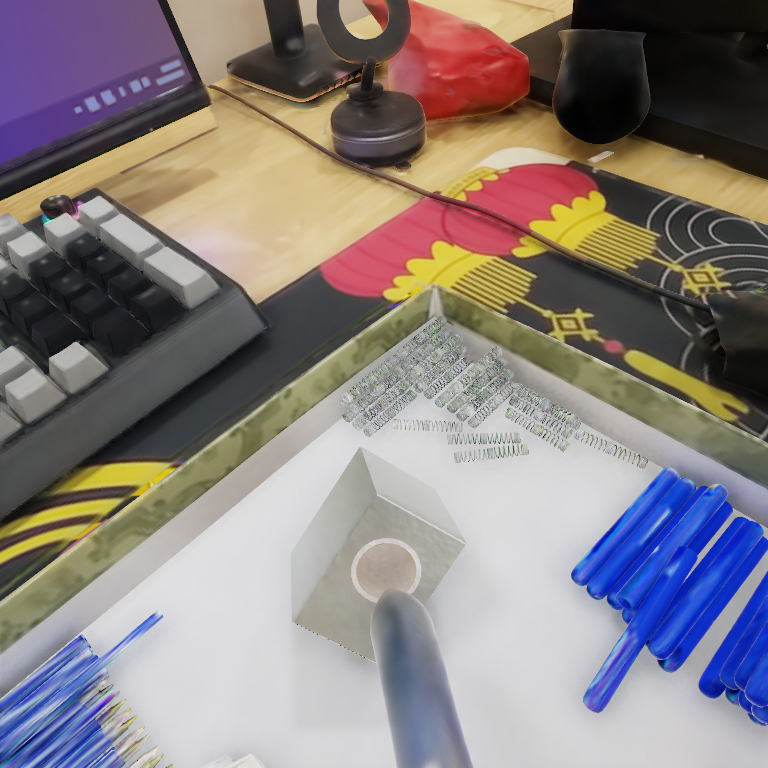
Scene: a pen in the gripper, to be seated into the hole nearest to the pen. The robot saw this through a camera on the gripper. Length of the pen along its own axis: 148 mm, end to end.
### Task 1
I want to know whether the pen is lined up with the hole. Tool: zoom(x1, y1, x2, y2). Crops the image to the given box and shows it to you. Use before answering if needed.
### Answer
zoom(200, 428, 540, 768)
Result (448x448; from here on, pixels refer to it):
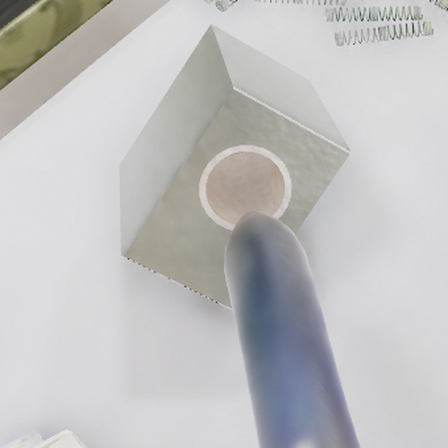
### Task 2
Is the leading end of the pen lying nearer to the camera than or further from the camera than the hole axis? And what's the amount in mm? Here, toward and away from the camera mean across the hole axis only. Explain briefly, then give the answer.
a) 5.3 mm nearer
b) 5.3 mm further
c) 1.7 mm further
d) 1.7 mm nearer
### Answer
Leading end at [255, 226], hole at [245, 189]
Gap along the axis ≈ 22.5 mm
Pushed straight in, it lands at [237, 166]
Its miss has a component of 24.7 px nearer to the camera
Scale that way ≈ 4.63 px/mm
Offset = 24.7 / 4.63 = 5.3 mm
So: a
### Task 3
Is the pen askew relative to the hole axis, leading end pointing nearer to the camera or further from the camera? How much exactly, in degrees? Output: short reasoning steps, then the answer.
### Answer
If it were straight, the pen would be seen about 32° from end-on
It's seen about 31° from end-on
Its rear end leans 32 - 31 = 1° nearer to the camera, so its leading end points further from the camera
So: further, 1°
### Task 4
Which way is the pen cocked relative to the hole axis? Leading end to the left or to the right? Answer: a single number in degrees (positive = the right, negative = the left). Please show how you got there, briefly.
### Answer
Leading end at [255, 226]
30 mm back along its center line: [283, 338]
If it were straight, that would be at [289, 340]
The difference has a component of 4.6 px to the left
At about 7.26 px/mm, that's 4.6 / 7.26 = 0.6 mm
Its rear end leans asin(0.6 / 30) = 1° that way, so its leading end points to the right
So: 1
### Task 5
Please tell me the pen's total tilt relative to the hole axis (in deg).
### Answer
2°
